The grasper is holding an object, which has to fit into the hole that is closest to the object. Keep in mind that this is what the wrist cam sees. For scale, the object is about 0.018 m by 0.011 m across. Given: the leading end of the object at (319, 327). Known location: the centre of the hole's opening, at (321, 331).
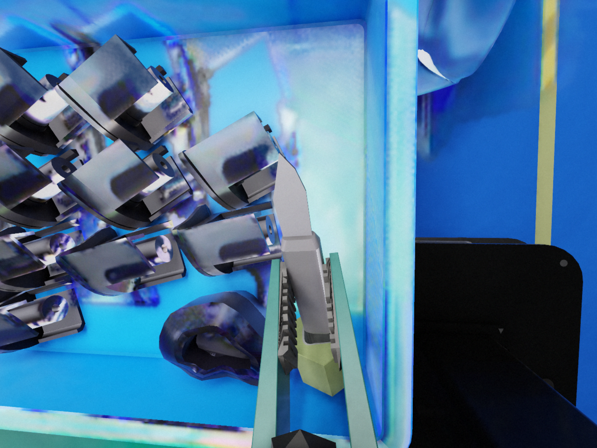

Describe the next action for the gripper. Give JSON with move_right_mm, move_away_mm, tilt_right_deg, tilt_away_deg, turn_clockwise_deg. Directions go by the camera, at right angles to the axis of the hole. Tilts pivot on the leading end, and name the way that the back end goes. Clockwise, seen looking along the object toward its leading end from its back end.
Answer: {"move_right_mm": 0.3, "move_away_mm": -0.4, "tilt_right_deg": -1, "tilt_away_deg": 5, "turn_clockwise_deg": -7}
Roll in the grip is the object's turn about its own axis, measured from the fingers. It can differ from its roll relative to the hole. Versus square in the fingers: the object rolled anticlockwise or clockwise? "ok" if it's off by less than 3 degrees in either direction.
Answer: clockwise
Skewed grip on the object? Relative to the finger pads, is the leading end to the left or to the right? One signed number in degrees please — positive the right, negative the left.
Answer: 0
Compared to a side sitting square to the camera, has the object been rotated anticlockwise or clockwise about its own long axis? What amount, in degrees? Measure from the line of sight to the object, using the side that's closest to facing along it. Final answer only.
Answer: 15 degrees clockwise
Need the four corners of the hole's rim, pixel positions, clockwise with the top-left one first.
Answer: (304, 323), (337, 319), (340, 340), (304, 344)
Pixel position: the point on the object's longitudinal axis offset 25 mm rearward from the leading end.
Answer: (314, 303)
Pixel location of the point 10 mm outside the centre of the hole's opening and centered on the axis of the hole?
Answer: (318, 321)
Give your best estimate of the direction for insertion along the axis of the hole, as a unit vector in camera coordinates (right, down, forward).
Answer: [0.20, 0.82, 0.54]
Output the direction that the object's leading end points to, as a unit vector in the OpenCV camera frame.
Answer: [0.17, 0.77, 0.62]
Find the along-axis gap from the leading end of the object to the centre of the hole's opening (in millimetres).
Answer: 3.8
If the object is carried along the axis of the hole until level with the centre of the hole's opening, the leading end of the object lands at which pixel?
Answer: (320, 331)
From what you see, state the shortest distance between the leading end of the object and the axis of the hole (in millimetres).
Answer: 0.5
